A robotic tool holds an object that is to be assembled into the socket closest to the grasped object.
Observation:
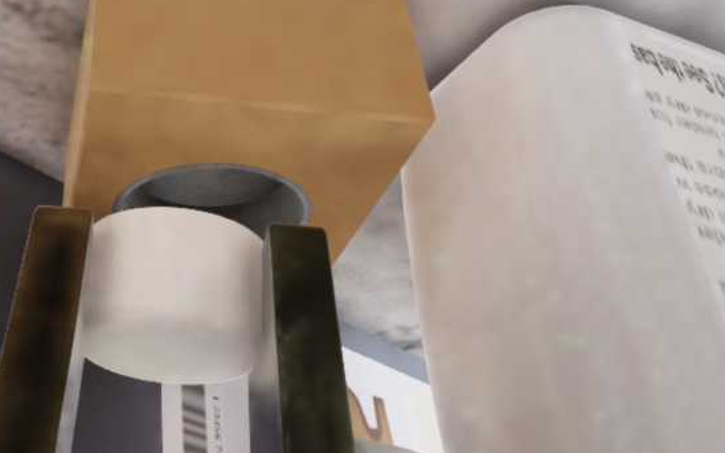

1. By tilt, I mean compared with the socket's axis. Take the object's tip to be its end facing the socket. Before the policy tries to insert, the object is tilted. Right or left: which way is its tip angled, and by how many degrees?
Right, 5 degrees
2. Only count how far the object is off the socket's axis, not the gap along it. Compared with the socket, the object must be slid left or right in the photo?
Right
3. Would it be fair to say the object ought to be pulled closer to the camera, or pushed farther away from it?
pushed
